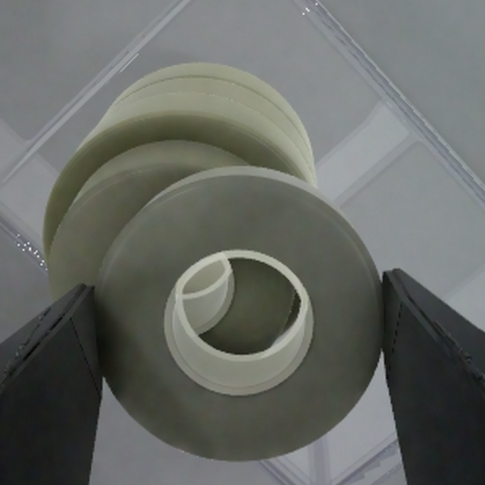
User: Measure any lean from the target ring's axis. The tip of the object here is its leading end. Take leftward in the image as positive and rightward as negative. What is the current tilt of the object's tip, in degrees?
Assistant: -1.8°
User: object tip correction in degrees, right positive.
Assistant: -1.8
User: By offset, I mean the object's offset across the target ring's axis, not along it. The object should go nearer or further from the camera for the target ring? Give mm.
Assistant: Further, 5 mm.
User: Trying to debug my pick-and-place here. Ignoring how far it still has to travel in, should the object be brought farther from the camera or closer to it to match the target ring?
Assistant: Farther
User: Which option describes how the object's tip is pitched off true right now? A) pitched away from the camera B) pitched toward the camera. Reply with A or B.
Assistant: A
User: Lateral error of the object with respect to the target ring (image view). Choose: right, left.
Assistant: Right
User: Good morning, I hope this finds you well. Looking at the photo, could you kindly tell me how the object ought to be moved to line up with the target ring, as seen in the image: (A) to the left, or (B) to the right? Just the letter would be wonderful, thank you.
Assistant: A
